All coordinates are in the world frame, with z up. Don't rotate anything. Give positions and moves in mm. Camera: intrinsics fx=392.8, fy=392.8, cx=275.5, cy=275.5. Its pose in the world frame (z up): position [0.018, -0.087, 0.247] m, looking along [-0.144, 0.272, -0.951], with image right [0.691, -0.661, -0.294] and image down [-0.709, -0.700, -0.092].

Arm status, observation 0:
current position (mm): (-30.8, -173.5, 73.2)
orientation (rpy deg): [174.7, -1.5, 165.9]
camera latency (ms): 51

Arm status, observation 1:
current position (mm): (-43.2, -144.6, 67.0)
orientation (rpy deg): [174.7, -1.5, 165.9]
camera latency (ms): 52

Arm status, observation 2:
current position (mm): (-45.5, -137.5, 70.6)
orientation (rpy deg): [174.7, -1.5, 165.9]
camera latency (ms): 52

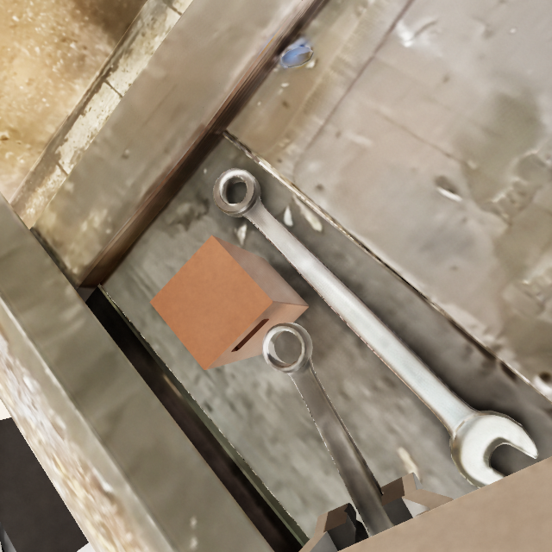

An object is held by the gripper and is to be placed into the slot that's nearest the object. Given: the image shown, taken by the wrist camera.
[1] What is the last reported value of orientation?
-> [174.7, -1.5, 165.9]
